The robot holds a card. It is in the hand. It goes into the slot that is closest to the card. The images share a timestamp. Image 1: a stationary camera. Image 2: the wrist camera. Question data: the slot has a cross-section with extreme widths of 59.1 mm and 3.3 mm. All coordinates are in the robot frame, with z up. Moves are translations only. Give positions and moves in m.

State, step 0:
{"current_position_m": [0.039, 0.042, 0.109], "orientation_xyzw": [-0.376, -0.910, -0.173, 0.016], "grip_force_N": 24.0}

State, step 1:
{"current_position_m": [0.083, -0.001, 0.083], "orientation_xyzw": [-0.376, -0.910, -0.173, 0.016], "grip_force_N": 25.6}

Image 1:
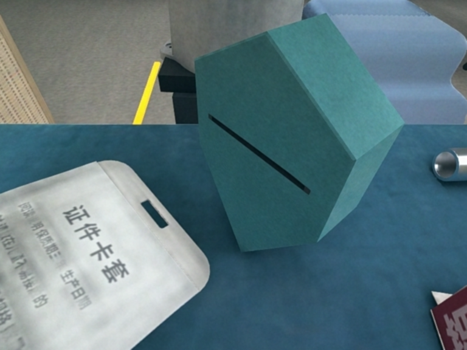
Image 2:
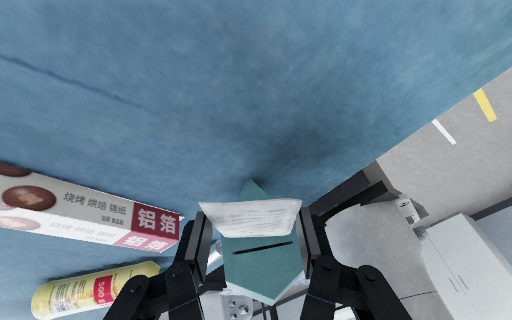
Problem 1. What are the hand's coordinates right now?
[0.083, -0.001, 0.083]

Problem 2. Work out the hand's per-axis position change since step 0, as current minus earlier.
[0.044, -0.043, -0.026]
